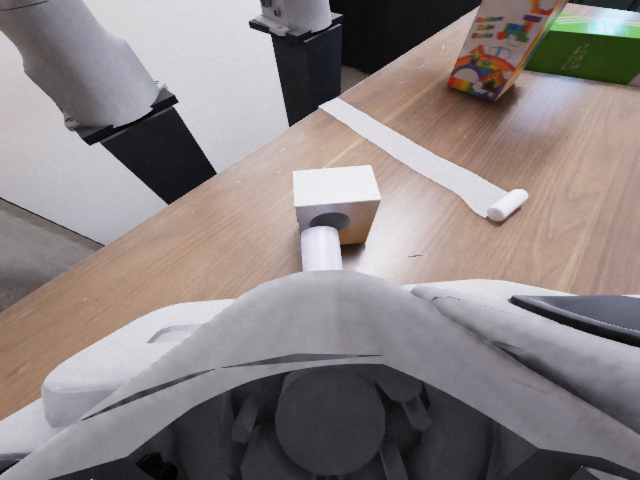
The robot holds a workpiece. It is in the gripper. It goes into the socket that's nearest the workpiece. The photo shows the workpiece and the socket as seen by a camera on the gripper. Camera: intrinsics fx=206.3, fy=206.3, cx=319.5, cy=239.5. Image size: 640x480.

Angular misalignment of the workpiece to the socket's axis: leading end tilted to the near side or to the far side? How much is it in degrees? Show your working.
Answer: If it were straight, the workpiece would be seen about 59° from end-on
It's seen about 63° from end-on
Its back end leans 63 - 59 = 4° to the far side, so its leading end points to the near side
So: 4 degrees to the near side

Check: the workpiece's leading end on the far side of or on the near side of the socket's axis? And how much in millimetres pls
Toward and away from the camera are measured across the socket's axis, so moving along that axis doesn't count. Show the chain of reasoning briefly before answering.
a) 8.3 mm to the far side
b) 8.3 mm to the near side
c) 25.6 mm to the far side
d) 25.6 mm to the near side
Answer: Leading end at [319, 233], socket at [329, 223]
Gap along the axis ≈ 4.2 mm
Pushed straight in, it lands at [318, 229]
Its miss has a component of 4.8 px to the far side
Scale that way ≈ 0.58 px/mm
Offset = 4.8 / 0.58 = 8.3 mm
So: a

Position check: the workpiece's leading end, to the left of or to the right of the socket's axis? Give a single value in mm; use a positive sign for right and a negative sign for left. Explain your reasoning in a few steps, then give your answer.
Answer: Leading end at [319, 233], socket at [329, 223]
Gap along the axis ≈ 4.2 mm
Pushed straight in, it lands at [318, 229]
Its miss has a component of 11.4 px left
Scale that way ≈ 1.07 px/mm
Offset = 11.4 / 1.07 = 10.7 mm
So: -10.7

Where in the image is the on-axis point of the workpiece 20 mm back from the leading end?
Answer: [321, 252]

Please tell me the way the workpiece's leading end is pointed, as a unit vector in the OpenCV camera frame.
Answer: [-0.09, -0.90, 0.42]

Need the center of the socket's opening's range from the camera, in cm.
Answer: 19.1 cm

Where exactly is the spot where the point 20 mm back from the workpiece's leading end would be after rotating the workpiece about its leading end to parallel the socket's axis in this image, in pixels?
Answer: [321, 252]
